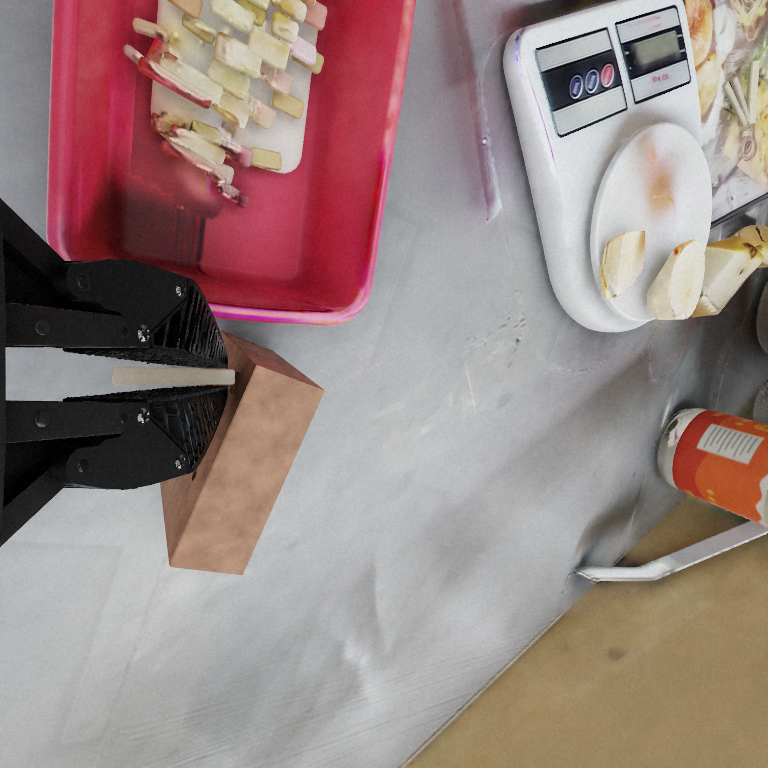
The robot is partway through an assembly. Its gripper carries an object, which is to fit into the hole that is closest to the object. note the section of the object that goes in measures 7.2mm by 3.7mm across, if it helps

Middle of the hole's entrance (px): (234, 381)
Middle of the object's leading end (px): (234, 376)
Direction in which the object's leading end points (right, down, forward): [0.84, 0.00, 0.55]

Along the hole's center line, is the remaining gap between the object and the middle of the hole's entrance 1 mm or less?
Yes
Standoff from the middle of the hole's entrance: 0.8 mm
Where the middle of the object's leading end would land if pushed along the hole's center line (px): (235, 377)
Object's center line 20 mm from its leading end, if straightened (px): (188, 360)
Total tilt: 19°
